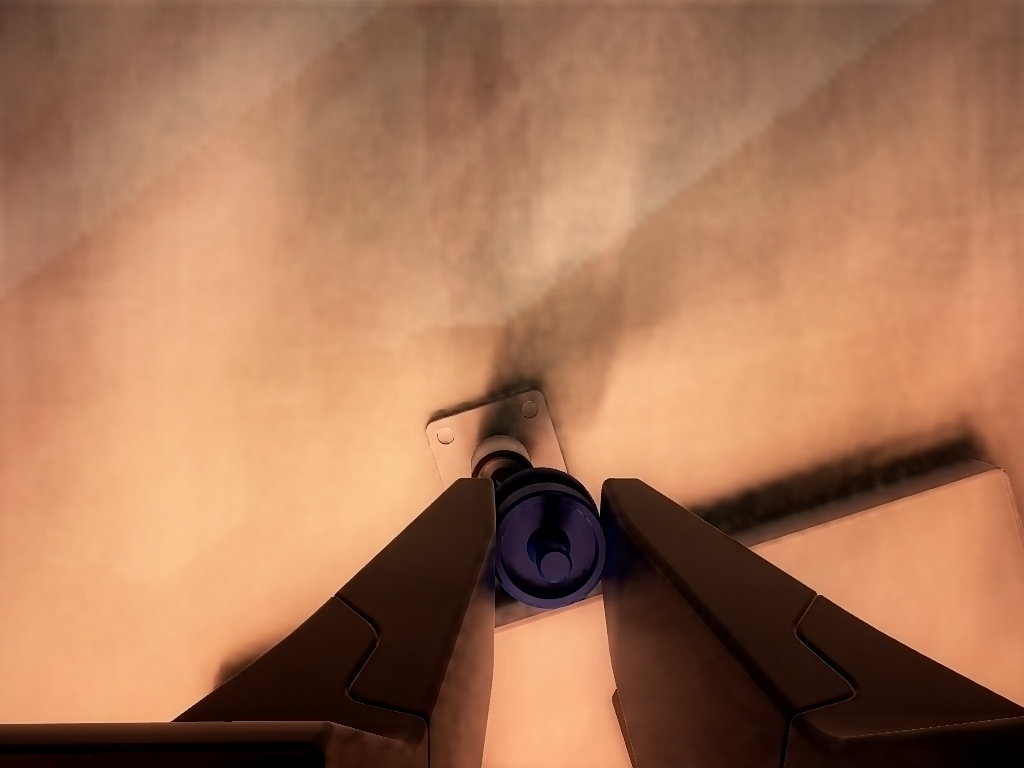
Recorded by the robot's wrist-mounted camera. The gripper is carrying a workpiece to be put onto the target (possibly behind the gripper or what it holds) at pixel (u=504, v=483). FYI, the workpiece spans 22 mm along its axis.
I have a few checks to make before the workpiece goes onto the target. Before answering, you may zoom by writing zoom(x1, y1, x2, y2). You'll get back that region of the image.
zoom(450, 430, 670, 650)
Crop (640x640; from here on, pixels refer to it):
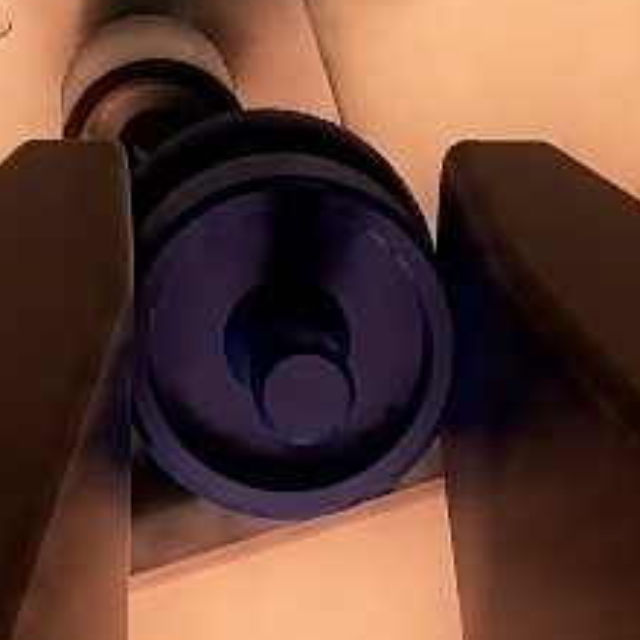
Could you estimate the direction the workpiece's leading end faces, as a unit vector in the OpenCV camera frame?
[-0.04, -0.05, 1.00]
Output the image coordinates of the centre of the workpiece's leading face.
(263, 272)
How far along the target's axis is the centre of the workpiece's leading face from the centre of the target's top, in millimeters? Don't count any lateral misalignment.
Unclear from nearly end-on: about 0 to 3 mm. A look from the side would help.
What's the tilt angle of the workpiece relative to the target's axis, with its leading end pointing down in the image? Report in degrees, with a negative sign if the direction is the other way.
1
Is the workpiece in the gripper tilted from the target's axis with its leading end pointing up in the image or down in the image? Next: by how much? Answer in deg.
Down, 1°
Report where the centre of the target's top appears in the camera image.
(157, 156)
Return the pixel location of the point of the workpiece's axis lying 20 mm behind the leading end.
(301, 383)
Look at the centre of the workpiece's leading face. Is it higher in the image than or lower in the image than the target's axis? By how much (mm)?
Lower, 5.0 mm
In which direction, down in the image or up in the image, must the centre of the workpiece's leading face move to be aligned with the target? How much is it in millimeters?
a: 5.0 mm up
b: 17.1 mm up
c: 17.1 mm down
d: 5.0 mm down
a
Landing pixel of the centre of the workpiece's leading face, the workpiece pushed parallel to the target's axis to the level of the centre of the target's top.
(262, 269)
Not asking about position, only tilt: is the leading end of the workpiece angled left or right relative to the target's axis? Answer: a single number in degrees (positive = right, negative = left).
0
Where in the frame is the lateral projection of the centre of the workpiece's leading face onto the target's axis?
(158, 159)
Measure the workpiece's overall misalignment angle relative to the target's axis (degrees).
1°
